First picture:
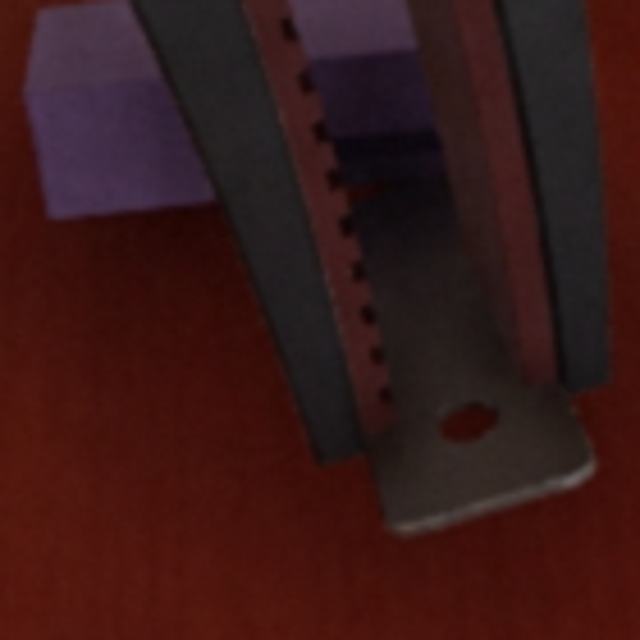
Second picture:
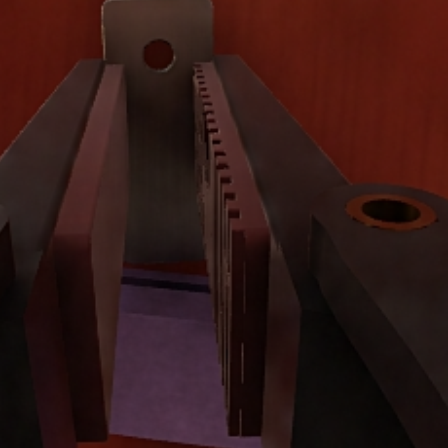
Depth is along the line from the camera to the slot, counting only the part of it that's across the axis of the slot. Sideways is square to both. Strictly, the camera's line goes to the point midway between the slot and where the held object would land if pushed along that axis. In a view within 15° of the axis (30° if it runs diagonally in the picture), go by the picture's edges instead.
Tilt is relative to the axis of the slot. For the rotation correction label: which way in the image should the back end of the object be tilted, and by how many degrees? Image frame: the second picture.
Right, 3°
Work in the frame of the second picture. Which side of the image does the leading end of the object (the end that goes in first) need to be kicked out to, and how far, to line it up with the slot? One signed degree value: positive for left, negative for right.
3°
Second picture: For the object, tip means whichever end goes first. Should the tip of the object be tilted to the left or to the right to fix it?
The tip should be tilted to the left.
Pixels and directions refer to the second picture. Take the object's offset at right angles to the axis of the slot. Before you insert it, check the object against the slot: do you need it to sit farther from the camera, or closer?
Closer
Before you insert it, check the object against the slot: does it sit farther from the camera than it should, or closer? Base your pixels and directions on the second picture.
Farther
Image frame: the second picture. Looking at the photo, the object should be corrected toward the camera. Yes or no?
Yes
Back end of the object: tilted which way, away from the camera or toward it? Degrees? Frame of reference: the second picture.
Away from the camera, 4°
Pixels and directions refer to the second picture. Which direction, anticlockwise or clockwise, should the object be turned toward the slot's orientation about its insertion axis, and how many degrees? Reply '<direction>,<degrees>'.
clockwise,12
